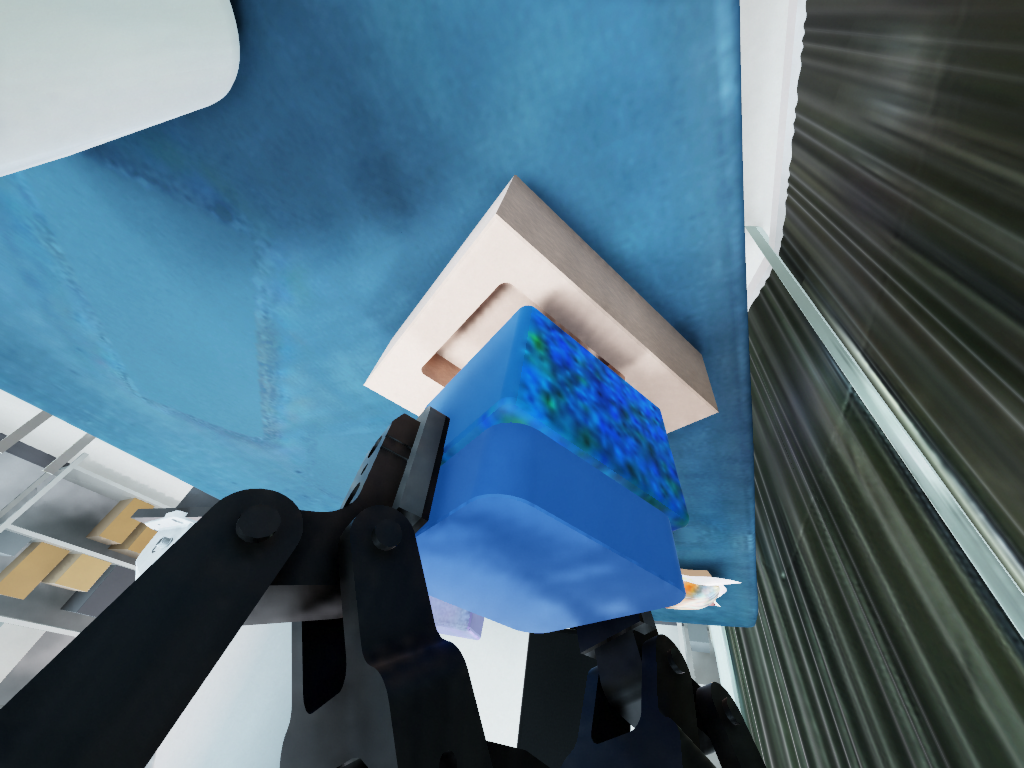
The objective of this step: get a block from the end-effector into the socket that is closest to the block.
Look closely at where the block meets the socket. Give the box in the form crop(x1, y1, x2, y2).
crop(240, 228, 780, 768)
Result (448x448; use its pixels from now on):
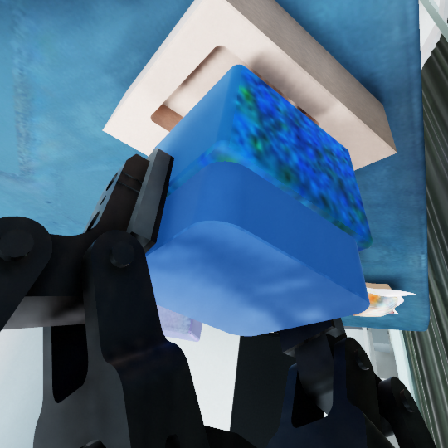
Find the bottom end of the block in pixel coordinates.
(246, 151)
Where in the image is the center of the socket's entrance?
(230, 122)
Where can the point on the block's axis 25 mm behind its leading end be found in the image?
(241, 196)
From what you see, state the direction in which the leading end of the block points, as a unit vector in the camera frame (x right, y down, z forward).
[0.12, -0.65, 0.75]
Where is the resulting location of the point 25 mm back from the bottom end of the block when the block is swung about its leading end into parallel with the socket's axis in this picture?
(238, 200)
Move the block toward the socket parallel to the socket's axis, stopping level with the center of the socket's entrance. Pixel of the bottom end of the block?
(251, 117)
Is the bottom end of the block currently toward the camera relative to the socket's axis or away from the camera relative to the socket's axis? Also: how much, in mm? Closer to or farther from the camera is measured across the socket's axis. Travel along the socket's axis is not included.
6.1 mm toward
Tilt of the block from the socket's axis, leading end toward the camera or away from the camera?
away
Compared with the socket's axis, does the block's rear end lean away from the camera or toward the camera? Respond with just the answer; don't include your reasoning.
toward
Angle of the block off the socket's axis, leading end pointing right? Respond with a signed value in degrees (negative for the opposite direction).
-1.5
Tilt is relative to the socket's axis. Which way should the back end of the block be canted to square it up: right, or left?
It should be canted left.
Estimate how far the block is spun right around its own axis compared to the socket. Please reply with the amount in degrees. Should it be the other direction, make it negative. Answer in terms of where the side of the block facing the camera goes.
-1.0
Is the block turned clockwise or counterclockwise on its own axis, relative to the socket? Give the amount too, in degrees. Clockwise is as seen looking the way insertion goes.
1.0° counterclockwise
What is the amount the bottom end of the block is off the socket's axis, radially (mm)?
11.8
